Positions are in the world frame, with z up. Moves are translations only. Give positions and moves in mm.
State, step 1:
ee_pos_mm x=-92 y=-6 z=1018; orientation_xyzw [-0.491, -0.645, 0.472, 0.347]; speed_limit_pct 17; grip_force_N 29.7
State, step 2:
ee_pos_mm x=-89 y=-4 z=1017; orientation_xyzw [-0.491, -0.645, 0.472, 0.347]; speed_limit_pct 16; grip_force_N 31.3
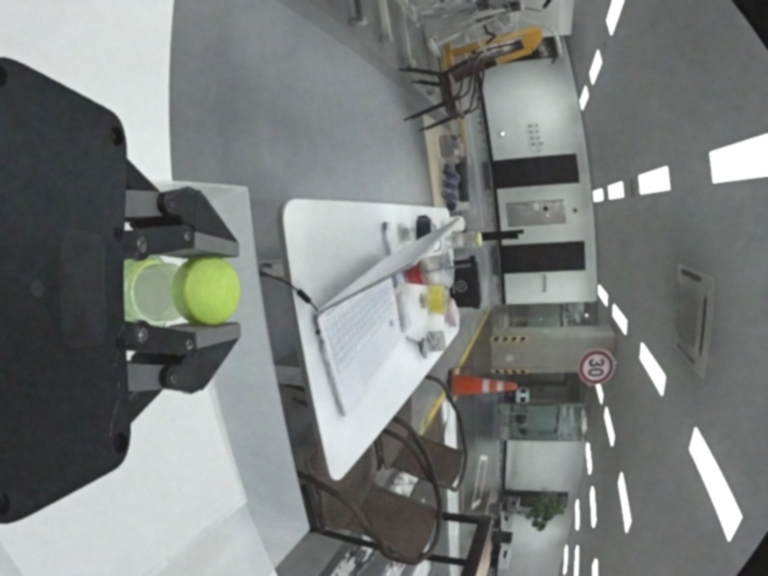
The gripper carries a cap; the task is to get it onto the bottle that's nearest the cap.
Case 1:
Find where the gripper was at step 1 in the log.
x=-92 y=-6 z=1018
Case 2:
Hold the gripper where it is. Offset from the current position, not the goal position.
x=0 y=0 z=0
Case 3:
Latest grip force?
31.3 N
